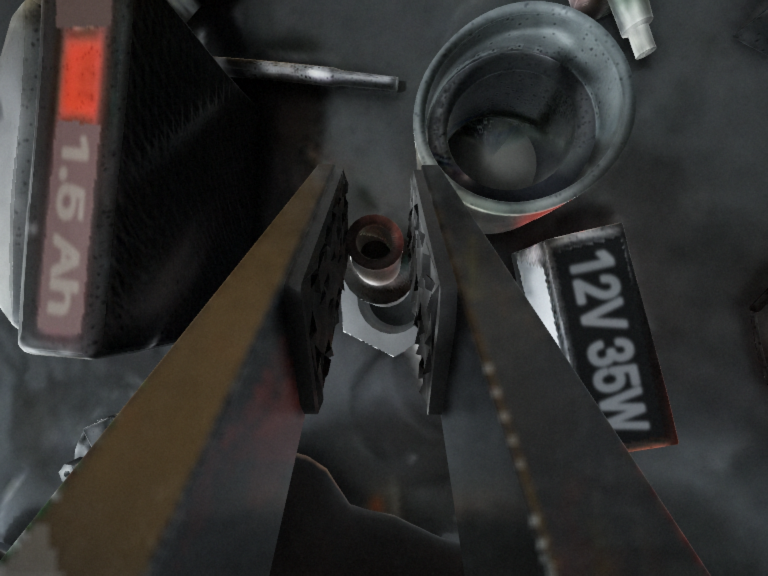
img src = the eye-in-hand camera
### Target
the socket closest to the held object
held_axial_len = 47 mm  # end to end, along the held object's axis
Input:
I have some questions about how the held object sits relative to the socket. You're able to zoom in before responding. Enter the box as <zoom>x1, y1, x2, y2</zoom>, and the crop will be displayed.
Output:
<zoom>270, 160, 450, 340</zoom>
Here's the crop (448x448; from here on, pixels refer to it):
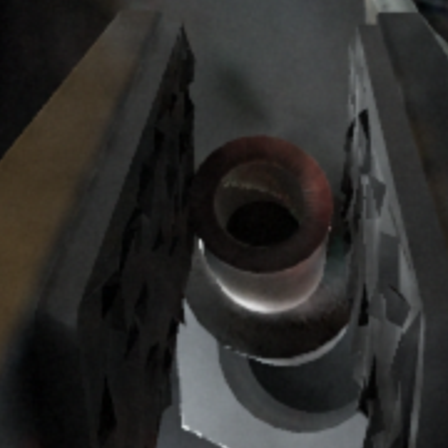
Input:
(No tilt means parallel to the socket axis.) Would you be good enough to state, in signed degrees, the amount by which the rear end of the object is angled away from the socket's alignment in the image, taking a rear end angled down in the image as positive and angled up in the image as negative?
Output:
-8°
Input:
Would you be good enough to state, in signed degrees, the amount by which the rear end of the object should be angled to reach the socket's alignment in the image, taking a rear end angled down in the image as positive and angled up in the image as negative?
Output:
+8°
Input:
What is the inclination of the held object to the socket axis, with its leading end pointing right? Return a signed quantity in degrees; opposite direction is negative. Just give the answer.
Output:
-3
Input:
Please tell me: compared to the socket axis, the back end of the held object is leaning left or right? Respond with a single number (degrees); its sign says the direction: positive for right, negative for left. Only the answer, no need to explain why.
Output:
3
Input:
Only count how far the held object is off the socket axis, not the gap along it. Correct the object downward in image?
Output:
Yes
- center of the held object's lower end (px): [284, 295]
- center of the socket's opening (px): [300, 347]
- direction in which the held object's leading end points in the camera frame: [0.05, 0.14, 0.99]
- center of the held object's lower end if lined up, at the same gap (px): [298, 348]
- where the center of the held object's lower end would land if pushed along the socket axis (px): [286, 295]
